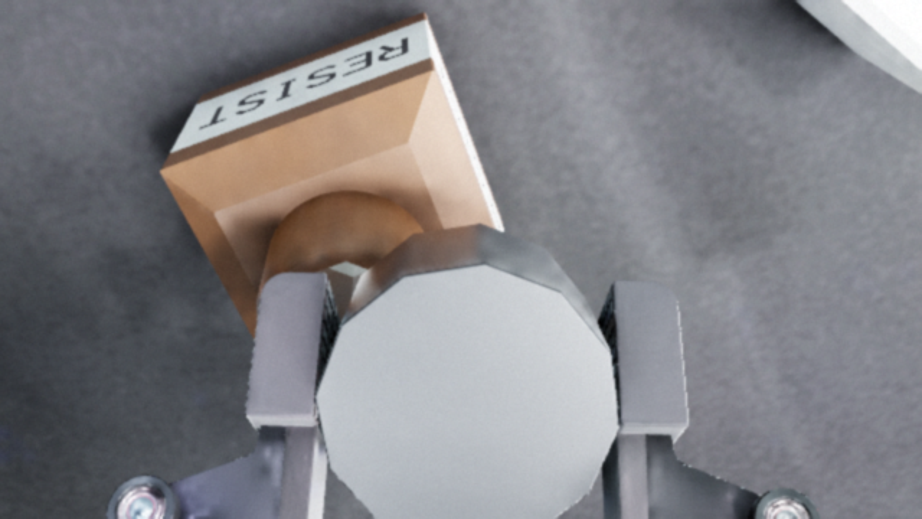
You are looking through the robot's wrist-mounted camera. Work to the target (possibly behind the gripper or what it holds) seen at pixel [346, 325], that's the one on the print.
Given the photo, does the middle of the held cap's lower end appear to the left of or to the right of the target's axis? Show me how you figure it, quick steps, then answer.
Leading end at (466, 348), target at (346, 325)
Gap along the axis ≈ 6.7 mm
Pushed straight on, it lands at (462, 321)
Its miss has a component of 116.5 px to the right
Scale that way ≈ 7.0 px/mm
Offset = 116.5 / 7.0 = 16.6 mm
Answer: Right

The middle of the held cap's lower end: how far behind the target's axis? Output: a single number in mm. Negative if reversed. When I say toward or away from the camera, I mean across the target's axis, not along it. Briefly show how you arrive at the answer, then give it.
Leading end at (466, 348), target at (346, 325)
Gap along the axis ≈ 6.7 mm
Pushed straight on, it lands at (462, 321)
Its miss has a component of 1.5 px away from the viewer
Scale that way ≈ 5.92 px/mm
Offset = 1.5 / 5.92 = 0.3 mm
Answer: 0.3

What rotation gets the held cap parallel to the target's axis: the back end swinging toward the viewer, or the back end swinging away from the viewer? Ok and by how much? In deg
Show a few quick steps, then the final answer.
If it were straight, the held cap would be seen about 34° from end-on
It's seen about 19° from end-on
Its back end leans 34 - 19 = 15° toward the viewer, so its leading end points away from the viewer
Answer: Away, 15°

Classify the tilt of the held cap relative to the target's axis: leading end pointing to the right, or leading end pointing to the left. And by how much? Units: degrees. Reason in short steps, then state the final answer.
Leading end at (466, 348)
20 mm back along its center line: (467, 405)
If it were straight, that would be at (479, 442)
The difference has a component of 11.9 px to the left
At about 8.51 px/mm, that's 11.9 / 8.51 = 1.4 mm
Its back end leans asin(1.4 / 20) = 4° that way, so its leading end points to the right
Answer: Right, 4°

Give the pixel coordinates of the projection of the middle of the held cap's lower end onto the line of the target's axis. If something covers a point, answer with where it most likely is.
(344, 351)
